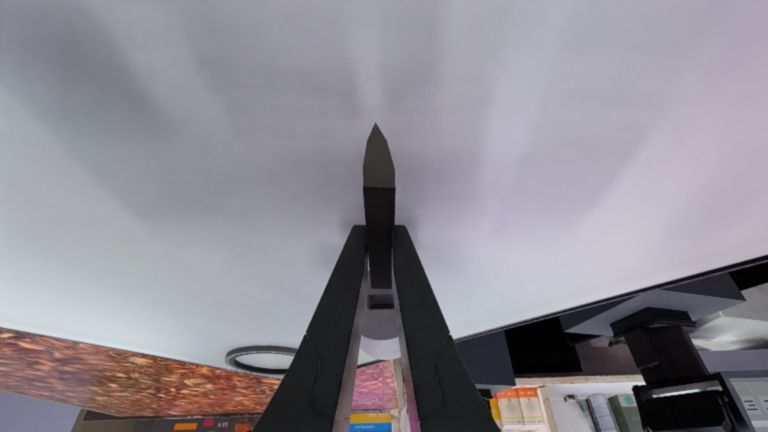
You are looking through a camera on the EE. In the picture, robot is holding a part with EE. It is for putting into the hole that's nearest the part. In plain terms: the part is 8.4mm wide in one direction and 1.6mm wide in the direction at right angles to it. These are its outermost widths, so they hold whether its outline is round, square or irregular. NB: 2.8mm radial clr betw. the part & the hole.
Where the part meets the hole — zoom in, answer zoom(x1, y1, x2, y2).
zoom(320, 220, 440, 340)
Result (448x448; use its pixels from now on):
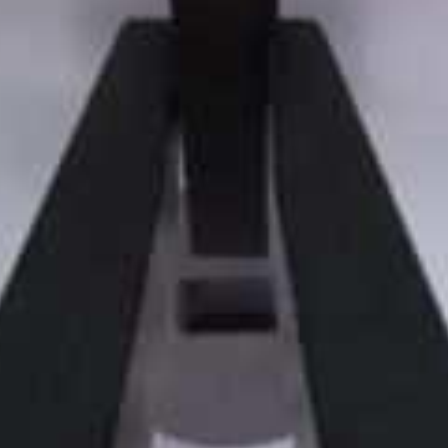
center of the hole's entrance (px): (232, 304)
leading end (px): (230, 251)
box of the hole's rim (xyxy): [174, 275, 290, 334]
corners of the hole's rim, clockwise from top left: (176, 279), (289, 275), (290, 331), (174, 334)
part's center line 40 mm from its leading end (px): (225, 39)
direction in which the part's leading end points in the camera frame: [0.00, 0.59, 0.81]
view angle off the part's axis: 24.7 deg
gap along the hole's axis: 23.9 mm
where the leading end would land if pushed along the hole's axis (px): (244, 338)
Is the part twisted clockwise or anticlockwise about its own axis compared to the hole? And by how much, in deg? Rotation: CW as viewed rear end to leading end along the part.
clockwise, 2.8 deg
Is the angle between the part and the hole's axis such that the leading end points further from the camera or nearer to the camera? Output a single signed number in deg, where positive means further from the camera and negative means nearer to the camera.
1.3
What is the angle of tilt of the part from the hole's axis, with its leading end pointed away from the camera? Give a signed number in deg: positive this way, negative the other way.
1.3
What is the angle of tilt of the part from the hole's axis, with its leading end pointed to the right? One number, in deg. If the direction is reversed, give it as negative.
-3.6
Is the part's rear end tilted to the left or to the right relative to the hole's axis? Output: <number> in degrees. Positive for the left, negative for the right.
-3.6
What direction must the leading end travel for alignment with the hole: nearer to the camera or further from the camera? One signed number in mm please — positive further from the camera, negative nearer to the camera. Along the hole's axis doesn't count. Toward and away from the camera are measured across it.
4.5
